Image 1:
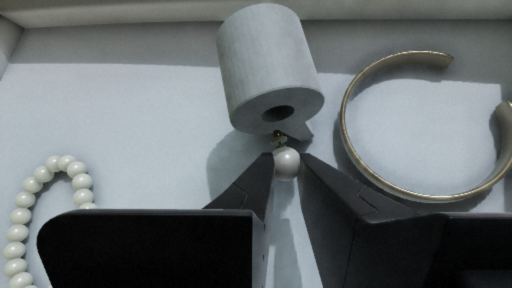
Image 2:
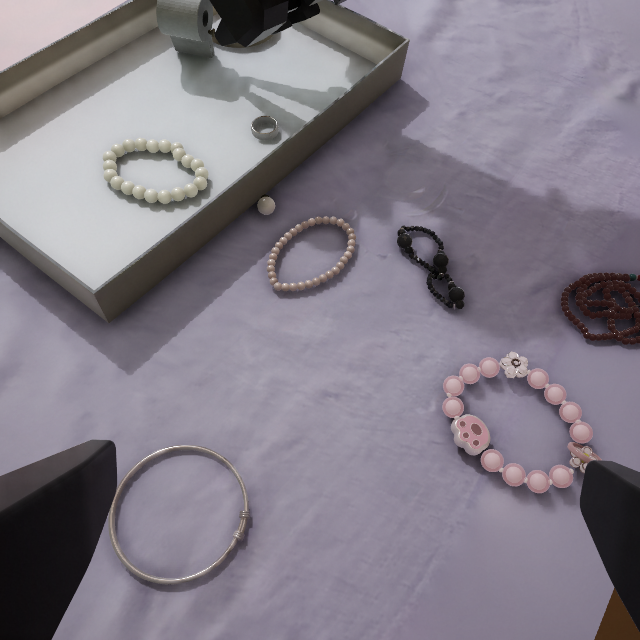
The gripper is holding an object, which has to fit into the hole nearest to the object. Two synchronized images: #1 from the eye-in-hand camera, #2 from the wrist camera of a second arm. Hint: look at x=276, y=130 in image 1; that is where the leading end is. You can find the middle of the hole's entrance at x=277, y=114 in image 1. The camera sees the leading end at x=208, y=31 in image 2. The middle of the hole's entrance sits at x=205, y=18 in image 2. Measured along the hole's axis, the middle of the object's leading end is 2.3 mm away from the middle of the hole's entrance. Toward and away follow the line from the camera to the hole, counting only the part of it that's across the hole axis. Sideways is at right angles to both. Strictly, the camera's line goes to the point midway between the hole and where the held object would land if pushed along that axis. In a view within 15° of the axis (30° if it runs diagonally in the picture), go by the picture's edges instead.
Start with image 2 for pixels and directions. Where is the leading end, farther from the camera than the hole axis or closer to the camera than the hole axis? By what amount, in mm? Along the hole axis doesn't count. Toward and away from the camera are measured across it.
Farther, 2.5 mm

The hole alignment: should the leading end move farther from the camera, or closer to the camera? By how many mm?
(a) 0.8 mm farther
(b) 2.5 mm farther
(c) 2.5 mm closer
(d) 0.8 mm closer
c

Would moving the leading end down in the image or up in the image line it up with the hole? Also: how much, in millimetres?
Up, 9.4 mm

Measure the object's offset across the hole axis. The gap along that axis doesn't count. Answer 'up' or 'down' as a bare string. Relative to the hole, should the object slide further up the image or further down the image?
up

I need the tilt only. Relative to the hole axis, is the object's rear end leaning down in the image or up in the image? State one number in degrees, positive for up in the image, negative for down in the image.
-2
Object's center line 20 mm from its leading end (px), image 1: x=289, y=178
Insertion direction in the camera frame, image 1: [-0.20, -0.92, 0.35]
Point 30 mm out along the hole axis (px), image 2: x=239, y=25
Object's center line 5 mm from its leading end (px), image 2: x=213, y=32
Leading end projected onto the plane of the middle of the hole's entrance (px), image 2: x=205, y=31
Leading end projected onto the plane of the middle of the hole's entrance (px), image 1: x=274, y=125

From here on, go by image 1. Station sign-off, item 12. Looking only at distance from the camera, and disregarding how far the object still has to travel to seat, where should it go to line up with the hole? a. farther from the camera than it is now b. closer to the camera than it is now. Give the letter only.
b

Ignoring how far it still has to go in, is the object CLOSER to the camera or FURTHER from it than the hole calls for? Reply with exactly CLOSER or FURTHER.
FURTHER
